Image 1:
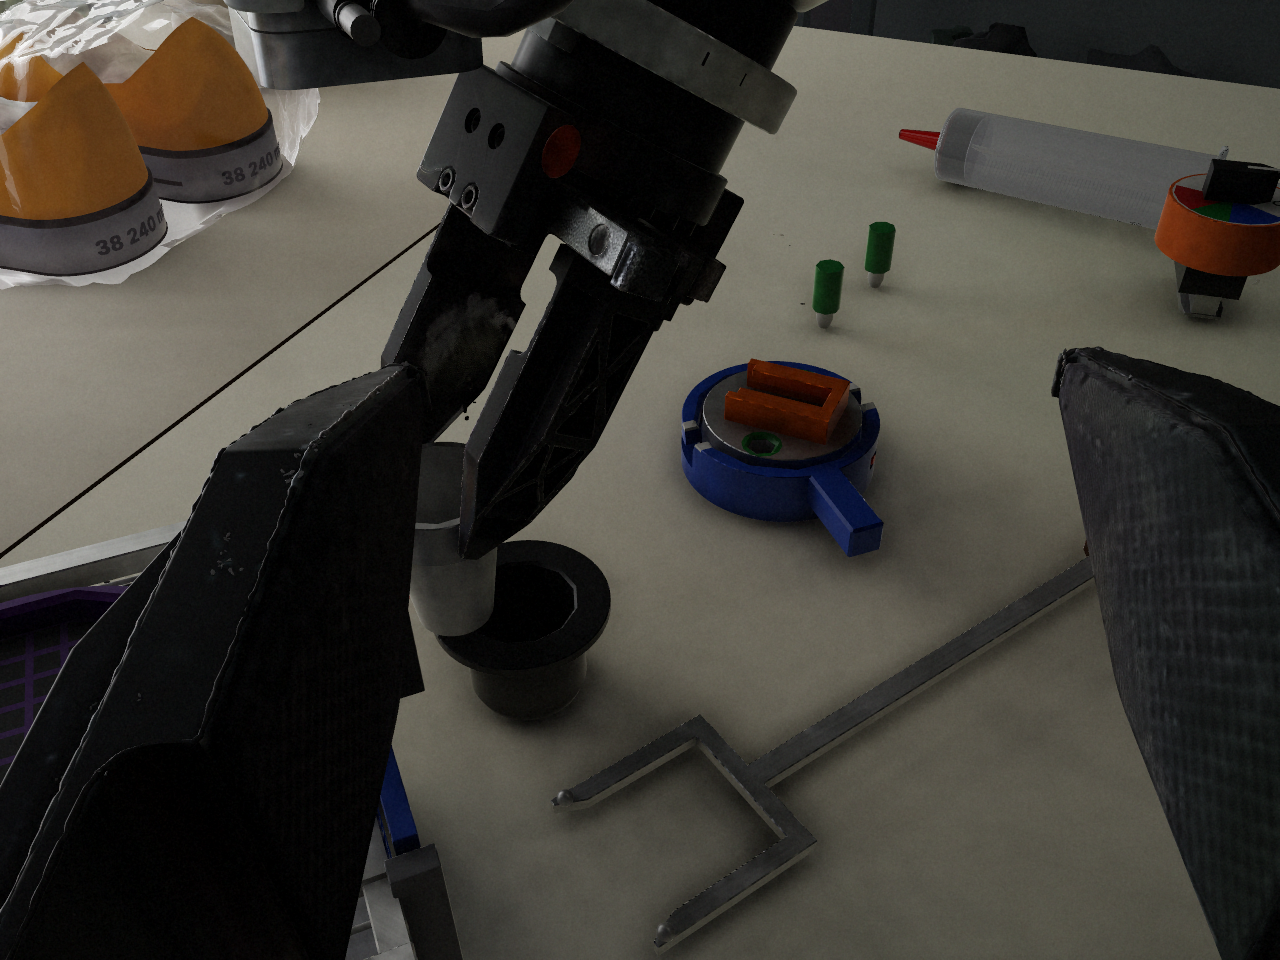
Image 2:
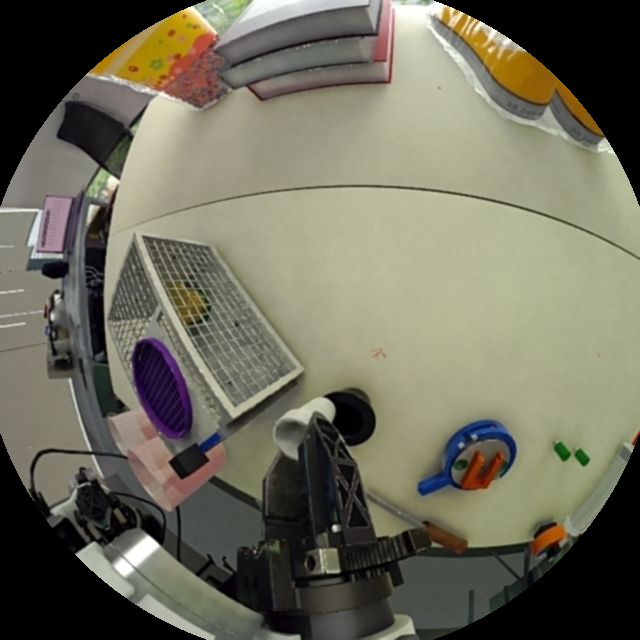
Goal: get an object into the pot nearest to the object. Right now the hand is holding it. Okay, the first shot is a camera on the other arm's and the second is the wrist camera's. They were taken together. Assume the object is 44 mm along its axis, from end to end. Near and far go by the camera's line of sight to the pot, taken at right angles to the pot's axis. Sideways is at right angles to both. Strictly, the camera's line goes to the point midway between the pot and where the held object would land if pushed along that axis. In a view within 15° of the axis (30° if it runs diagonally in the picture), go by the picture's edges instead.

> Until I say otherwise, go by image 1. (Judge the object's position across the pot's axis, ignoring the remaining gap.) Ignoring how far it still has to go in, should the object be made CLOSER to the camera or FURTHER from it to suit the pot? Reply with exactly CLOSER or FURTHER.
FURTHER
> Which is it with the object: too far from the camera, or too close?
Too close to the camera, 6.3 mm.
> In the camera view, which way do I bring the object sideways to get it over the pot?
To the right
